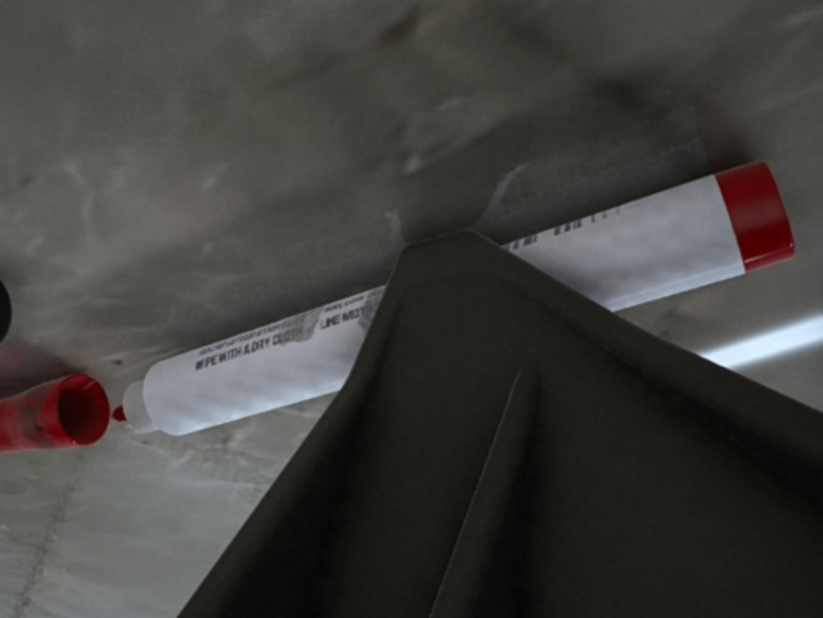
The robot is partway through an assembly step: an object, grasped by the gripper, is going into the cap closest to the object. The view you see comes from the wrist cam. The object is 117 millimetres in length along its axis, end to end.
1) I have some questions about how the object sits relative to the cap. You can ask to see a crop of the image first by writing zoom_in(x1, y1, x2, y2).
zoom_in(0, 310, 280, 590)
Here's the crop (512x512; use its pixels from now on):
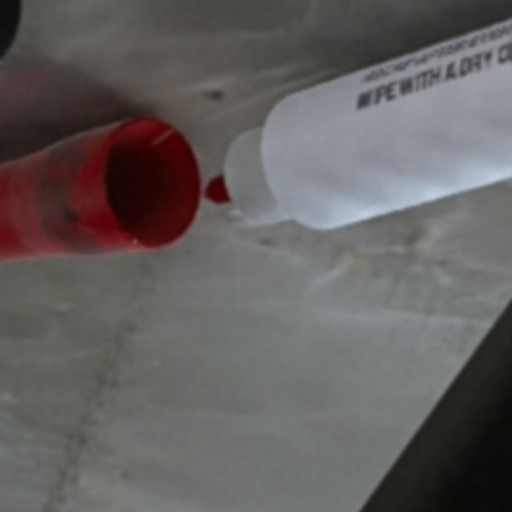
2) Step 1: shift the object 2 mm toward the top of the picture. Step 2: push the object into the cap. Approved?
No. Swing the object's back end 4° toward the bottom of the picture and 4° to the far side, pivoting on its leading end. Then make that move, and push it straight in.
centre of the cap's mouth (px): (153, 181)
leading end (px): (205, 194)
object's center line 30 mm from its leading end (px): (432, 123)
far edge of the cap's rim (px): (197, 172)
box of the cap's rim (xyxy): [104, 122, 198, 241]
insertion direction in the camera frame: [-0.92, 0.21, 0.33]
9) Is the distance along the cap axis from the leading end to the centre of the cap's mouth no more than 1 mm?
no
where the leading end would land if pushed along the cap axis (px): (154, 205)
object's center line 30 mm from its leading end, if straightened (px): (449, 144)
